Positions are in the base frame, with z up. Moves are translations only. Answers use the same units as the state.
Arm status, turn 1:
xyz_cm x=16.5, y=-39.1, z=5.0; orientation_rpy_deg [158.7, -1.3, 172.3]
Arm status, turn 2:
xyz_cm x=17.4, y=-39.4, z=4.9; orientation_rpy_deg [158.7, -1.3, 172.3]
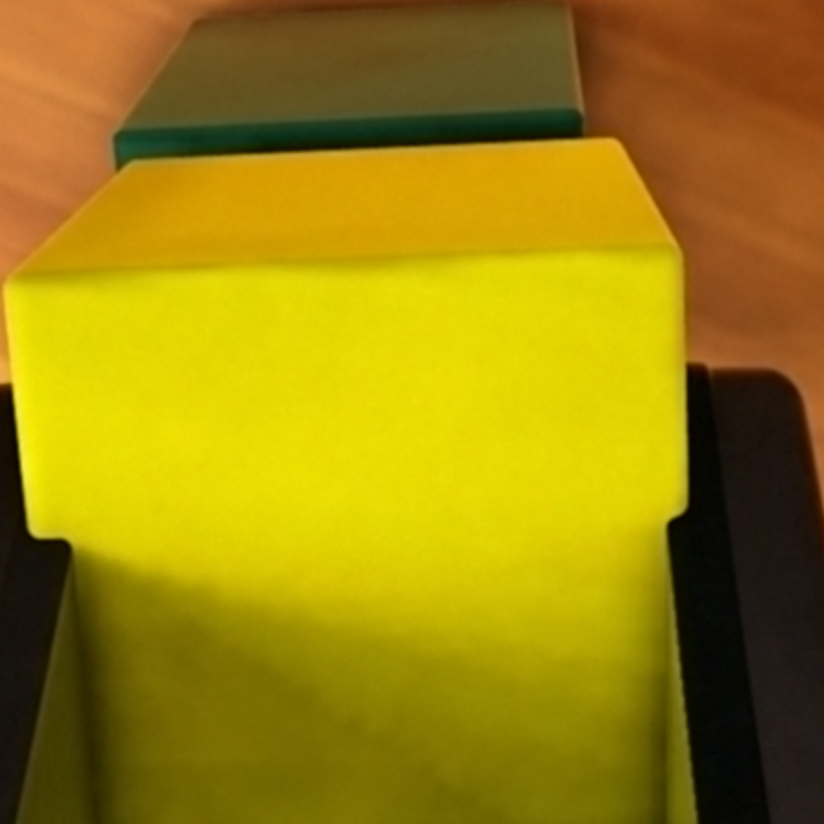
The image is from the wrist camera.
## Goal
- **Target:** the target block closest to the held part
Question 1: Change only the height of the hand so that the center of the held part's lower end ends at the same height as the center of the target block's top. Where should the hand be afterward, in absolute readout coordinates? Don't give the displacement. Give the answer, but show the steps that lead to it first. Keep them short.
Now at x=17.4, y=-39.4, z=4.9
Move by x=0.0, y=0.0, z=-0.6
x: 17.4 + 0.0 = 17.4
y: -39.4 + 0.0 = -39.4
z: 4.9 - 0.6 = 4.3
Answer: x=17.4, y=-39.4, z=4.3
